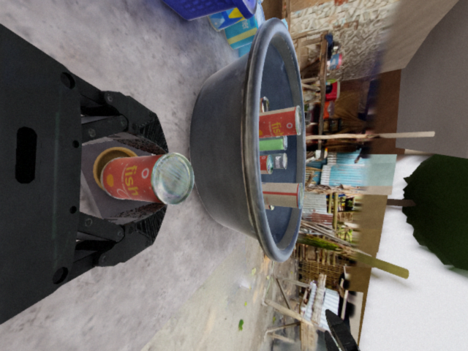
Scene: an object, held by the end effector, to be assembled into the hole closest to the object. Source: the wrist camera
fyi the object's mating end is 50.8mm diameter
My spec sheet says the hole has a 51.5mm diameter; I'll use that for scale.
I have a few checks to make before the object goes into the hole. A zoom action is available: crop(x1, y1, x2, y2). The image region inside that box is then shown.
crop(70, 130, 190, 250)
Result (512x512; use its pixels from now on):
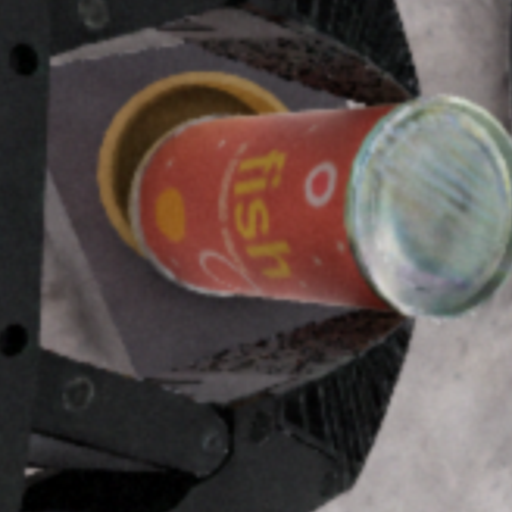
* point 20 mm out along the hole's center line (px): [260, 174]
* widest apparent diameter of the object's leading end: 187 px
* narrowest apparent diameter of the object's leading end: 179 px
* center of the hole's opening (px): [217, 174]
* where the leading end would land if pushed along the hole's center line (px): [230, 204]
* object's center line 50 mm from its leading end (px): [345, 206]

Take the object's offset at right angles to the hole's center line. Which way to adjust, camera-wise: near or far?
Near.

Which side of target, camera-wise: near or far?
Far.
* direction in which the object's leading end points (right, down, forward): [-0.87, 0.00, 0.48]
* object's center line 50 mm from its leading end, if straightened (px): [346, 207]
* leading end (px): [230, 204]
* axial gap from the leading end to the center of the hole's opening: 0 mm

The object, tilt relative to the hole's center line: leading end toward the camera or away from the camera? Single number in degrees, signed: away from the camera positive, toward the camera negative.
0
